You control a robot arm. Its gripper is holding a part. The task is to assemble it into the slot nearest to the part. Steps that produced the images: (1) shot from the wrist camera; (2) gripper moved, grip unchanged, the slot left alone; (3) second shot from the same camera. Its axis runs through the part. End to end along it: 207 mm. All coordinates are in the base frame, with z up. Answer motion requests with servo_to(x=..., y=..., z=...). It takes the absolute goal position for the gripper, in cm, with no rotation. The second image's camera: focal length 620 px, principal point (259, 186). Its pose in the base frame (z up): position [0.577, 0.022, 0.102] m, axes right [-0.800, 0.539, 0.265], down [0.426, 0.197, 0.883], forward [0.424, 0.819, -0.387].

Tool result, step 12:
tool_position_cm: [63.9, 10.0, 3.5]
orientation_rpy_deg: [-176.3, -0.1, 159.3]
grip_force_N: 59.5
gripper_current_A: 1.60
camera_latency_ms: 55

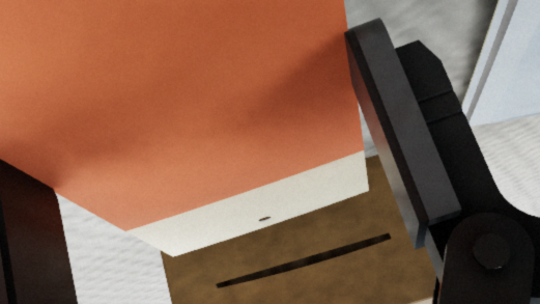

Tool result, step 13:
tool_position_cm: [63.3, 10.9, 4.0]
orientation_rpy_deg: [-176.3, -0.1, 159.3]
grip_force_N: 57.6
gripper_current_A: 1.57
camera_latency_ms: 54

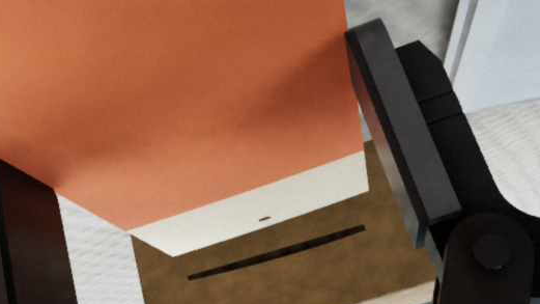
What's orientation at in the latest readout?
[-176.3, -0.1, 159.3]
